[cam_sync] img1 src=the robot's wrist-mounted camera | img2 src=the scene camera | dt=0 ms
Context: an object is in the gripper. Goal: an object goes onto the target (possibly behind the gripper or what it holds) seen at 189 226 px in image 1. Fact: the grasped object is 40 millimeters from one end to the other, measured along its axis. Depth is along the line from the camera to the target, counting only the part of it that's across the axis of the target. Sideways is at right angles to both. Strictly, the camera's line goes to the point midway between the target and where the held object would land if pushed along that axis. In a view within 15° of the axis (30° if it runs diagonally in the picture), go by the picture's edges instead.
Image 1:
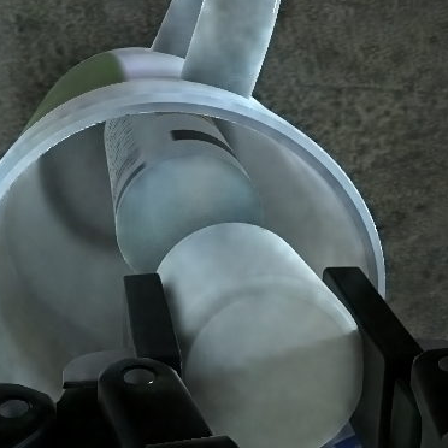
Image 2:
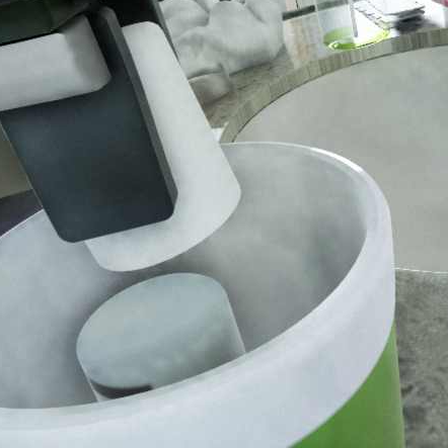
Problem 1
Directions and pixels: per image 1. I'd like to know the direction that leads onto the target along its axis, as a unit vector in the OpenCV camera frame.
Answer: [-0.03, -0.30, 0.95]
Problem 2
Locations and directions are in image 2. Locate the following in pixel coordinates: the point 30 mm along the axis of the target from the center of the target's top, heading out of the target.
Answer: (103,201)
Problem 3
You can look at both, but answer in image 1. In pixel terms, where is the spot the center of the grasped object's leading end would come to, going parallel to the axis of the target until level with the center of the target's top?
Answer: (215,262)
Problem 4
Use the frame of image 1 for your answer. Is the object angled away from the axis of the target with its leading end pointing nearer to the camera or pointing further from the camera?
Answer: Further
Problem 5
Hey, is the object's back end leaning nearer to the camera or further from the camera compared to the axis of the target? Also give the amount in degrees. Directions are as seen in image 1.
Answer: Nearer, 8°
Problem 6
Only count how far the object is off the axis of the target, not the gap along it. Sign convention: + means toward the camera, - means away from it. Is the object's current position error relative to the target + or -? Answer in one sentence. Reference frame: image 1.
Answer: The error is -.
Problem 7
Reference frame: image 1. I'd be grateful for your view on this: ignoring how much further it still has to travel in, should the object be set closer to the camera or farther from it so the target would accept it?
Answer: closer
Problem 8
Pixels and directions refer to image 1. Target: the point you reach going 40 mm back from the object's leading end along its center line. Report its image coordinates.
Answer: (269,375)
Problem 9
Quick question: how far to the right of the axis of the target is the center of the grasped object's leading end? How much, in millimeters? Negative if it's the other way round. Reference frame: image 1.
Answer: +2.6
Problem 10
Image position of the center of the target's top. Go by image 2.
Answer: (150,316)
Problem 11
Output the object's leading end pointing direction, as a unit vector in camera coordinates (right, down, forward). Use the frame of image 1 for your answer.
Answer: [-0.02, -0.15, 0.99]
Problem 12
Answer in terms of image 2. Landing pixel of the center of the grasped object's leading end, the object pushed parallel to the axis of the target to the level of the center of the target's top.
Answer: (194,291)
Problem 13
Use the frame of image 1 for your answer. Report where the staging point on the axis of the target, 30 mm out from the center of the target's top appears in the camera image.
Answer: (209,282)
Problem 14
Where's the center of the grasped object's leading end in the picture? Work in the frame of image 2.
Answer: (168,220)
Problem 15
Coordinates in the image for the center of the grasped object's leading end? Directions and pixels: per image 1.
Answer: (229,300)
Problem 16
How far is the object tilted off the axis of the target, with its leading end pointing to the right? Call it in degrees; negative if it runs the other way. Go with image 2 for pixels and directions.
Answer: +8
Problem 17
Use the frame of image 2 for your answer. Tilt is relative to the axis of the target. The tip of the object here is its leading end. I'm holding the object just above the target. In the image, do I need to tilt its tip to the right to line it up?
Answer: No
